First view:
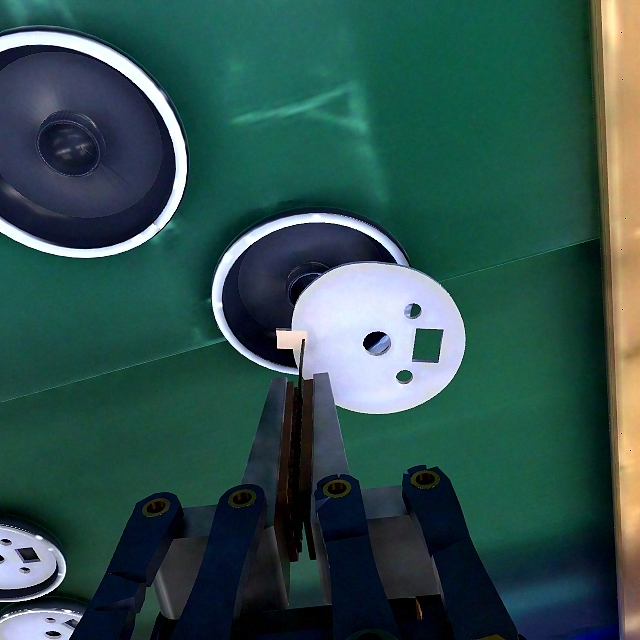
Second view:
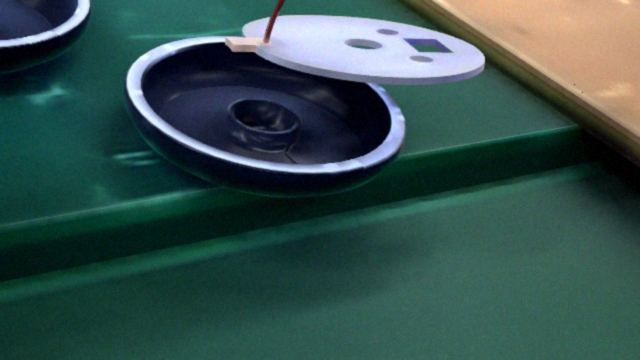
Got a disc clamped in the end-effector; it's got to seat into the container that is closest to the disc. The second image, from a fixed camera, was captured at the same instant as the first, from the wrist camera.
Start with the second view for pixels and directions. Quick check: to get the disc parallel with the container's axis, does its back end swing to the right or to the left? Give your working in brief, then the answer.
Leading end at [354, 51]
10 mm back along its center line: [359, 8]
If it were straight, that would be at [363, 10]
The difference has a component of 4.8 px to the left
At about 4.42 px/mm, that's 4.8 / 4.42 = 1.1 mm
Its back end leans asin(1.1 / 10) = 6° that way, so its leading end points to the right
=> Right
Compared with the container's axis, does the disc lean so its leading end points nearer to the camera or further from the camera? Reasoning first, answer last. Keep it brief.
If it were straight, the disc would be seen about 67° from end-on
It's seen about 76° from end-on
Its back end leans 76 - 67 = 9° further from the camera, so its leading end points nearer to the camera
=> Nearer
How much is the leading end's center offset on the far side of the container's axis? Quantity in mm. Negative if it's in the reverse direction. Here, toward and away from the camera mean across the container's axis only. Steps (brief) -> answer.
The second view: leading end at [354, 51], container at [268, 98]
The first view: leading end at [370, 342], container at [313, 301]
Let g be the gap along the axis, d the offset away from the second view's camera, and s the offset to the right in the second view
s ≈ 17.5 mm
In the second view it looks 14.4 mm out along the axis: 0.9 g + 0.44 d - 0.02 s = 14.4
In the first view it looks 14.4 mm out along the axis: 0.6 g - 0.72 d + 0.35 s = 14.4
Solving: g = 15.6 mm, d = 1.5 mm
=> 1.5
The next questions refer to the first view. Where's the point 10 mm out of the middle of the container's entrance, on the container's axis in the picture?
[315, 320]
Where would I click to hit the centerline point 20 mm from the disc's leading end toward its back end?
[375, 376]
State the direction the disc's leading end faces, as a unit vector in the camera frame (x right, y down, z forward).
[-0.02, -0.47, 0.88]
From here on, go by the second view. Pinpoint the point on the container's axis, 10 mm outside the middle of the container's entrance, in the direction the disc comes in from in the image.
[275, 60]
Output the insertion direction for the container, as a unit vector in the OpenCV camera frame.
[-0.19, 0.85, 0.50]
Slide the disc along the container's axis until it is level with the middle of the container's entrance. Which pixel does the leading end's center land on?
[341, 110]
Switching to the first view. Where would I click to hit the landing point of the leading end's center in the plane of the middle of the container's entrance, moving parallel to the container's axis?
[364, 311]
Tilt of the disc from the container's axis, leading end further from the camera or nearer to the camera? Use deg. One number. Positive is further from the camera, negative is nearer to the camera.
11
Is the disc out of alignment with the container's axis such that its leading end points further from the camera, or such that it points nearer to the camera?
Further
